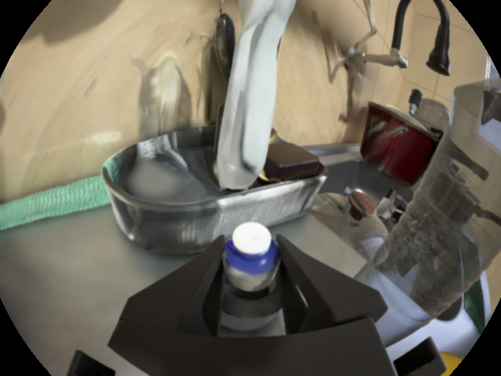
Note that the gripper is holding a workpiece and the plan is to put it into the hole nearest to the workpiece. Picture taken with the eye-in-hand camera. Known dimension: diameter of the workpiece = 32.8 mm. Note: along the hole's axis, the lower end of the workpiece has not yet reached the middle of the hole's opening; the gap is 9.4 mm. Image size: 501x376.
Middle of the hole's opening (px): (248, 274)
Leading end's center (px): (251, 266)
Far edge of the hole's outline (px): (255, 253)
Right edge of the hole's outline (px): (276, 282)
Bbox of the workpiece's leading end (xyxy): [225, 245, 277, 291]
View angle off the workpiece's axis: 26°
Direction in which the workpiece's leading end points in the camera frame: [-0.02, 0.76, 0.65]
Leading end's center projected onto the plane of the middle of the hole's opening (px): (248, 274)
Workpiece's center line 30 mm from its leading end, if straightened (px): (261, 234)
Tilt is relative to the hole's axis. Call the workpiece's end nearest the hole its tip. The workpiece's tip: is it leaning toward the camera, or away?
away
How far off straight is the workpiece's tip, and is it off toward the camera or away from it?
9°, away from the camera
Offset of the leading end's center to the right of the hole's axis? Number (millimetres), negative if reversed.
0.0
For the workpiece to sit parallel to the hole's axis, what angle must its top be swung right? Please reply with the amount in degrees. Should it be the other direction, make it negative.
+6
